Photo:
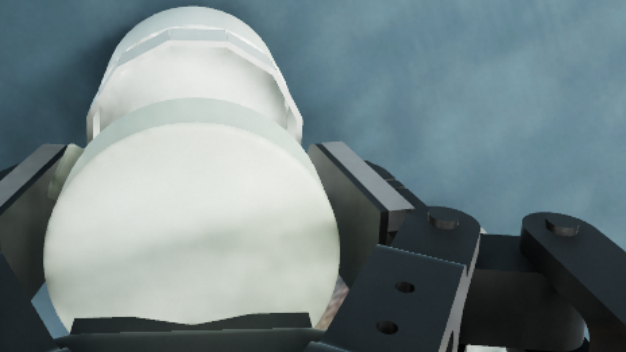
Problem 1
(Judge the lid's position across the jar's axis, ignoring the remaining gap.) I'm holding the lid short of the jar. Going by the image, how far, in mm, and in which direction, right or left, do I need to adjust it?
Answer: 1.1 mm, right

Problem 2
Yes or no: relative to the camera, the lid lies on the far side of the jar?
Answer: Yes

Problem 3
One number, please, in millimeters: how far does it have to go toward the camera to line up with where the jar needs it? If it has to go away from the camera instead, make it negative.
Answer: +6.6 mm

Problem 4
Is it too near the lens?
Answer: No
